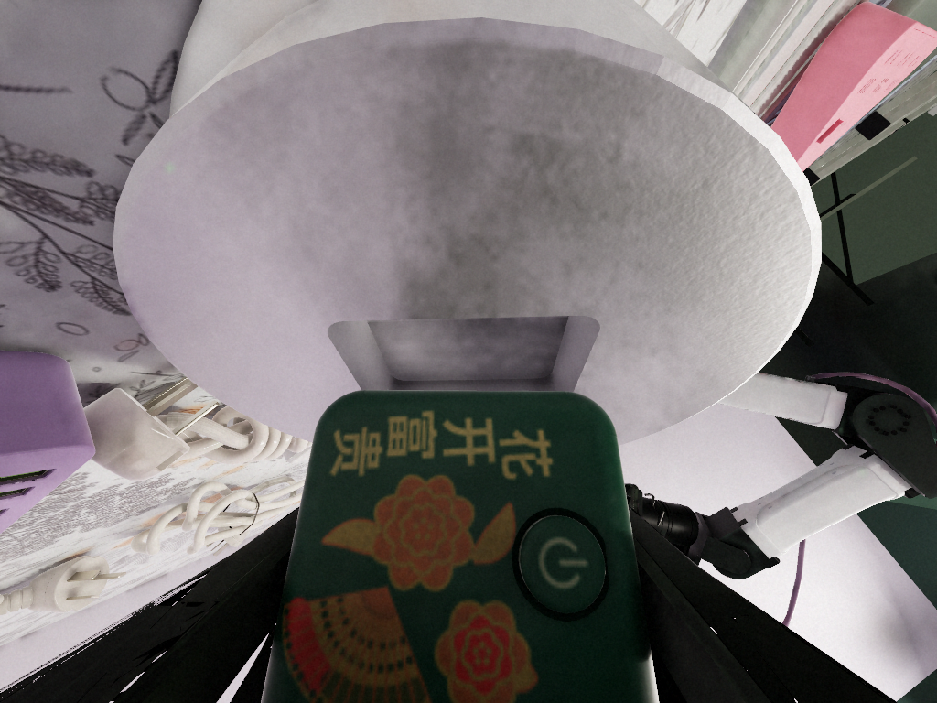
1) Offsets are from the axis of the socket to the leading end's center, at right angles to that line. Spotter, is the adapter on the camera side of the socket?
No

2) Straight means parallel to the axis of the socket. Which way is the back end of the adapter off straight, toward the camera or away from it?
Away from the camera, by 10°.
